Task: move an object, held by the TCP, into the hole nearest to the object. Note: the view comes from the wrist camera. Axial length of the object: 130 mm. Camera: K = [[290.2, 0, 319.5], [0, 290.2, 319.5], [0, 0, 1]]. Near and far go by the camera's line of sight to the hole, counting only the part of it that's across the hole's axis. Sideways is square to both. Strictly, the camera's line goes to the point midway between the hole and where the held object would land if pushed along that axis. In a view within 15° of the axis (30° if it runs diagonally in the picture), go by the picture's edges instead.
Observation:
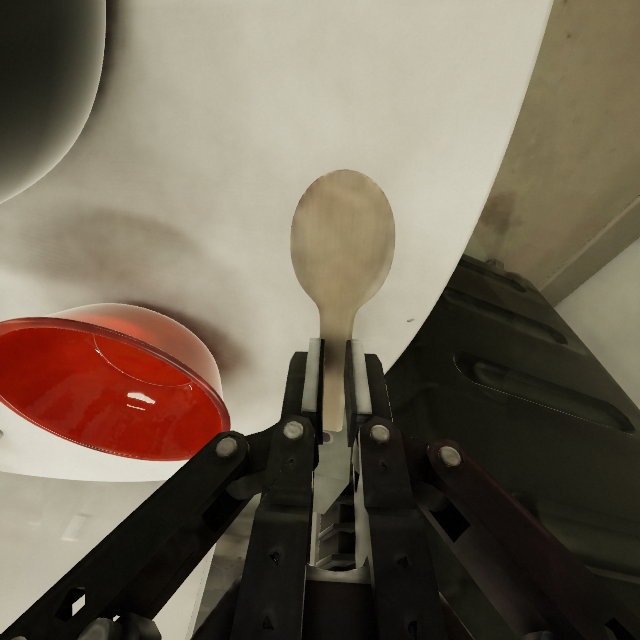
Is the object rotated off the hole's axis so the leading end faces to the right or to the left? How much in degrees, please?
13° right

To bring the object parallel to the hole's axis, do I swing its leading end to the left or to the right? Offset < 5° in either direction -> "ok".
Left

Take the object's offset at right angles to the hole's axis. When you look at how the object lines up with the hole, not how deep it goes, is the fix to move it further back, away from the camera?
Yes

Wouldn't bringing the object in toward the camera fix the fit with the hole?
No

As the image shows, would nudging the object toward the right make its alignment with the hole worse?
Yes

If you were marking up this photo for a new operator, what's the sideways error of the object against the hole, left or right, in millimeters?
Right, 3.4 mm
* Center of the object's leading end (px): [329, 427]
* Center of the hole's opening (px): [318, 435]
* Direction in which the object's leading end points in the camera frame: [-0.01, 0.77, 0.63]
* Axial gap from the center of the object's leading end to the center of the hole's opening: 1.85 cm
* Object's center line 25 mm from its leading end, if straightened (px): [342, 402]
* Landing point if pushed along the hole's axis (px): [321, 443]
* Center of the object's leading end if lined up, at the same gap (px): [326, 419]
